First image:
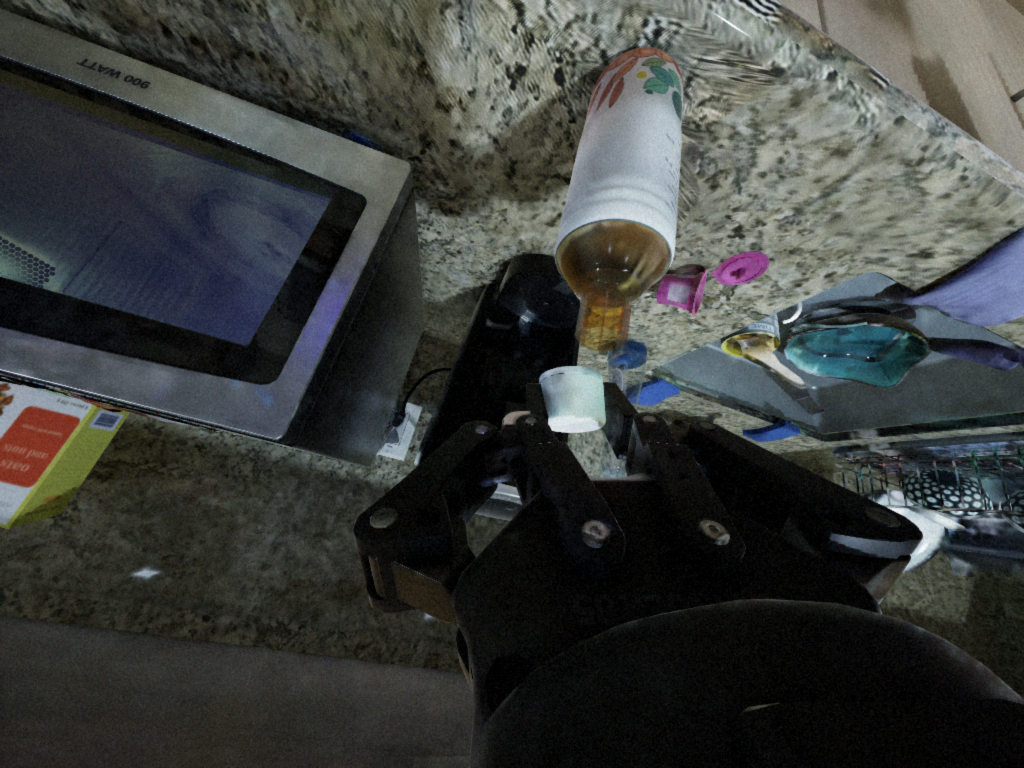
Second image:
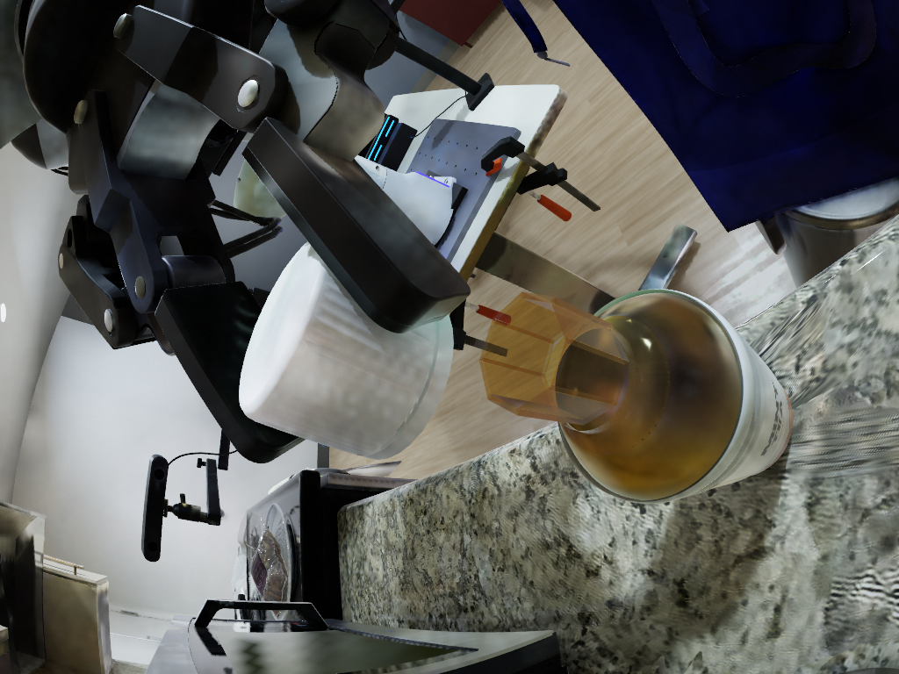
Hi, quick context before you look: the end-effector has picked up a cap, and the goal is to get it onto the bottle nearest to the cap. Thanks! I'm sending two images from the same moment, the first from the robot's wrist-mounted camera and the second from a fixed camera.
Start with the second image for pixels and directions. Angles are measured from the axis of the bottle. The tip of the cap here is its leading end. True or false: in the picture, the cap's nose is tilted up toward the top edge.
False
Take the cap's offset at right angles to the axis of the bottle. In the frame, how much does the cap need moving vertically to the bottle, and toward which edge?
10.7 mm, toward the top edge
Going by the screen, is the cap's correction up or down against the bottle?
The correction is up on the screen.
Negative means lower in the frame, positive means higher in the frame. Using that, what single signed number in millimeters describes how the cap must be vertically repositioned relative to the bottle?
+10.7 mm
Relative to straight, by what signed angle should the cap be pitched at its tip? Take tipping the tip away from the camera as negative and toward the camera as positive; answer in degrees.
+5°
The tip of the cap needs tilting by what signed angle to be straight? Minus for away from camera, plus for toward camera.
+5°
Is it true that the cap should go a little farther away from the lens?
No
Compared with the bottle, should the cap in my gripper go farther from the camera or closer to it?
It should go closer to the camera.
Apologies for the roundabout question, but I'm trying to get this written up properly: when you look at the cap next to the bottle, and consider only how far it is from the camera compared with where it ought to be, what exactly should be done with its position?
Move it closer to the camera
